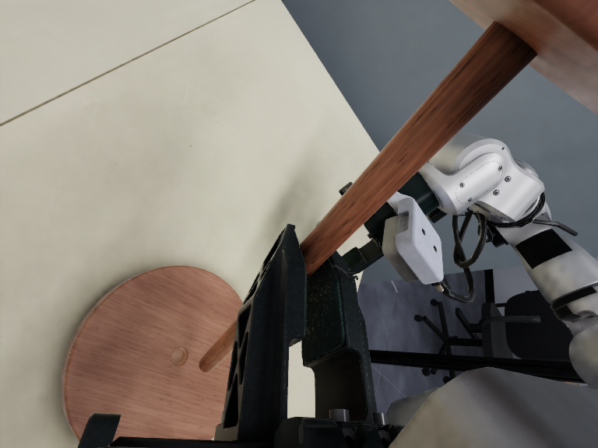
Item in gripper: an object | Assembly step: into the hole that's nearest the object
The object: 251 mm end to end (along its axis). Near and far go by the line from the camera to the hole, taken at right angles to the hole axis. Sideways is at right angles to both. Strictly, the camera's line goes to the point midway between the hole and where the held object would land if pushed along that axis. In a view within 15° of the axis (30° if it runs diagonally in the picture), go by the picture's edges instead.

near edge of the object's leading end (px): x=198, y=363
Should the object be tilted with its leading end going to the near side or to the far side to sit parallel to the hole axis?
near side
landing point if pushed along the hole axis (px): x=186, y=360
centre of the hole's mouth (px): x=180, y=356
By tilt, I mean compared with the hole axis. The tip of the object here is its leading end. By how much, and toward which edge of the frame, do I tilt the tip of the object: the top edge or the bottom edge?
18° toward the top edge
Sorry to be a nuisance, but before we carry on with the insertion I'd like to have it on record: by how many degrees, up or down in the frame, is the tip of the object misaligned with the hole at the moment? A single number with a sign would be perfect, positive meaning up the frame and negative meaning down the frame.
-18°
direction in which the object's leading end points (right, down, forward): [-0.48, 0.60, 0.64]
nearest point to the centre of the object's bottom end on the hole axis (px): x=199, y=359
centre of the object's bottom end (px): x=206, y=364
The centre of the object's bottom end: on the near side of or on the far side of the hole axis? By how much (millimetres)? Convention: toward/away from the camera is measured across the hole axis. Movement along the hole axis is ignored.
far side, 6.6 mm
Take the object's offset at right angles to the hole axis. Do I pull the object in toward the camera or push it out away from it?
Pull it in toward the camera, 6.6 mm.
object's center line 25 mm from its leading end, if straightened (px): x=225, y=367
